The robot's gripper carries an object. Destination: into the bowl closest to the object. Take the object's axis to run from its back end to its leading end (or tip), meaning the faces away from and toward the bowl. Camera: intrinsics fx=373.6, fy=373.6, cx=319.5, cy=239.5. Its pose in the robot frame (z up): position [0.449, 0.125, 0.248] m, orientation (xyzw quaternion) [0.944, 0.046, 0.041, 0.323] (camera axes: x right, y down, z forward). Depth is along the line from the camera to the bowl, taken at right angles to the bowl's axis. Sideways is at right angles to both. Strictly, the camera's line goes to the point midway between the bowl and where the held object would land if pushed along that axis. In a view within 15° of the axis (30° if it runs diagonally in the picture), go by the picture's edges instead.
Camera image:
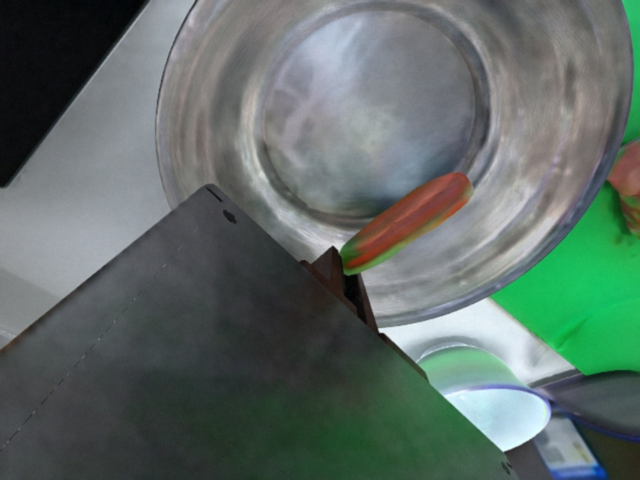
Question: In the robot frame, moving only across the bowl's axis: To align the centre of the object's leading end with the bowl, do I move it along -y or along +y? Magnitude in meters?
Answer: 0.0132 m +y
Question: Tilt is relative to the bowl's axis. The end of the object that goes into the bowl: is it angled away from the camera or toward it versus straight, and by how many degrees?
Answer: Toward the camera, 4°
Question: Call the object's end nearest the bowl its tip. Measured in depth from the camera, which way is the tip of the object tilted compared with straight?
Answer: Toward the camera
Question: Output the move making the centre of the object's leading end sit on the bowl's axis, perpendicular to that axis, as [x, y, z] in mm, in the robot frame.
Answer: [-3.1, 13.2, 0.0]
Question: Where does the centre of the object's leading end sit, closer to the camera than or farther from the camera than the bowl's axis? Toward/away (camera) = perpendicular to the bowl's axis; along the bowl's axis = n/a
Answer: farther
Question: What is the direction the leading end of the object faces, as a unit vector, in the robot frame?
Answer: [0.03, 0.10, -0.99]
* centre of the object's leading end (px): (389, 209)
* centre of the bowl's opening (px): (388, 181)
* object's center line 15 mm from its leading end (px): (394, 229)
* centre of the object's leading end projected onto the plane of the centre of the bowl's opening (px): (388, 205)
